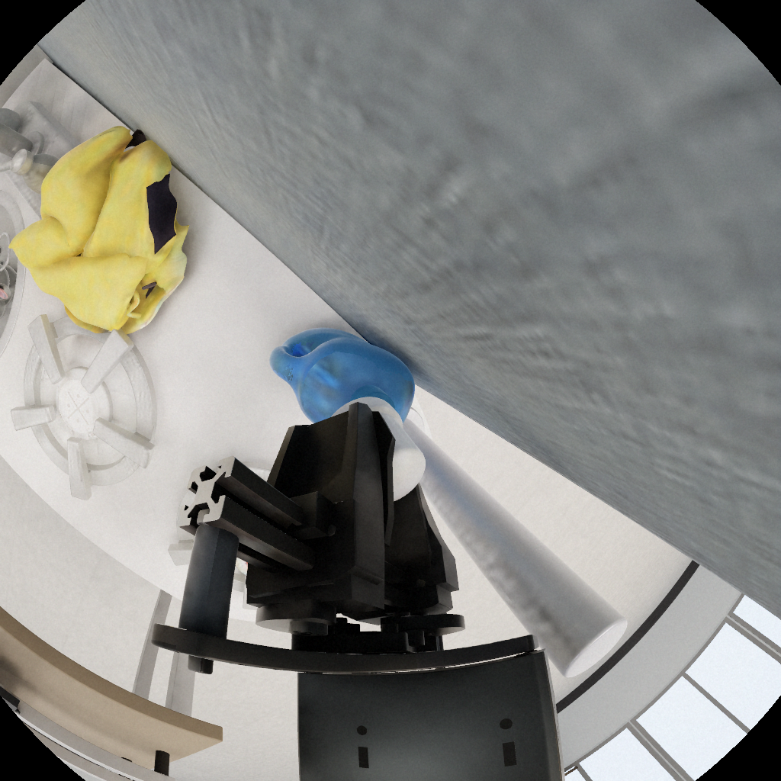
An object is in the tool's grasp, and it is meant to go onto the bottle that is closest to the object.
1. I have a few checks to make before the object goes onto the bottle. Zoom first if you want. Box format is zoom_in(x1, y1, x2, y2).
zoom_in(280, 360, 440, 520)
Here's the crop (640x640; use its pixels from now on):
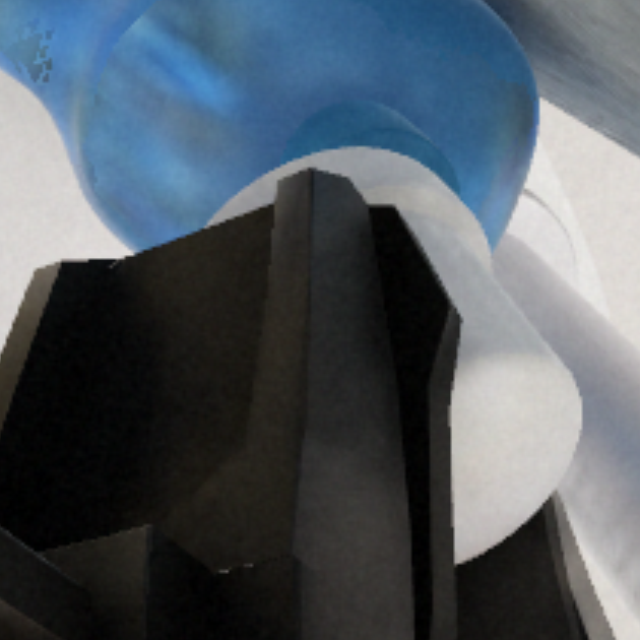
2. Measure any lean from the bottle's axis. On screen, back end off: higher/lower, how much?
Lower, 16°
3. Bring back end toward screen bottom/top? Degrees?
Toward screen top, 16°
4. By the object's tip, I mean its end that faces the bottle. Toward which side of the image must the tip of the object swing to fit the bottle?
Right
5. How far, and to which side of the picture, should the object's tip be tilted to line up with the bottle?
13° to the right
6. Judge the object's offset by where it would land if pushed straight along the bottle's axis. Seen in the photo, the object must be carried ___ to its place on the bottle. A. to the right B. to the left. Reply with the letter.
A
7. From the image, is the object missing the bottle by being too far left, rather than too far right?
Yes
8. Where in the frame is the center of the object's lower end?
(319, 285)
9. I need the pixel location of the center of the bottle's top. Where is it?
(382, 210)
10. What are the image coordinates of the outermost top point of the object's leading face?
(334, 145)
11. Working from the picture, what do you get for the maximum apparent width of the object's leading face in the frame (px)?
320
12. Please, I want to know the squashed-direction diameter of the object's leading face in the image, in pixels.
233
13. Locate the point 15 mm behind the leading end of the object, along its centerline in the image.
(406, 400)
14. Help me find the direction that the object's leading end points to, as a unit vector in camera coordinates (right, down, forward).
[-0.48, -0.46, 0.75]
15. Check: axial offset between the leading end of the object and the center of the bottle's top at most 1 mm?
no
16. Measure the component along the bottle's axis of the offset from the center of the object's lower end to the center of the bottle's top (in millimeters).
17.1
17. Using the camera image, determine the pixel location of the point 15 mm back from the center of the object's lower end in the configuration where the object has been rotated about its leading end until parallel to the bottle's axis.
(362, 358)
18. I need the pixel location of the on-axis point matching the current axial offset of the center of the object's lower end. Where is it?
(433, 271)
